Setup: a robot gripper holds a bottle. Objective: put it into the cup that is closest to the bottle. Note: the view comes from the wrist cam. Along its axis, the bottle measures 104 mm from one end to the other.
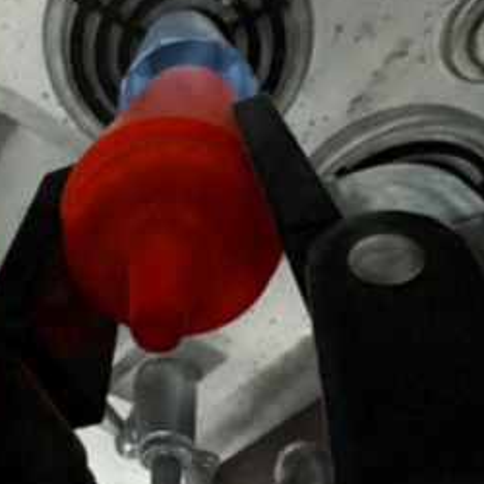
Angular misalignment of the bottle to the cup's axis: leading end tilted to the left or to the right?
right

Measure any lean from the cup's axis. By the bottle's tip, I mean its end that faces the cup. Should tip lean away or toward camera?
toward

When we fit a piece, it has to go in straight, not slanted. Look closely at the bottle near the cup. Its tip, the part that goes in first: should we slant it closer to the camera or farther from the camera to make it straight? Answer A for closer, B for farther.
A

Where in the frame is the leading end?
(187, 115)

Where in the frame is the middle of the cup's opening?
(189, 107)

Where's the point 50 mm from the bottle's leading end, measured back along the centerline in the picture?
(180, 163)

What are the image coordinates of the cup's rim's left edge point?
(122, 115)

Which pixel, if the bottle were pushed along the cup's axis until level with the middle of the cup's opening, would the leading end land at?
(186, 107)

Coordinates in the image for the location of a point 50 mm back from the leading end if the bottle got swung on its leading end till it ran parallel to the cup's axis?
(197, 204)
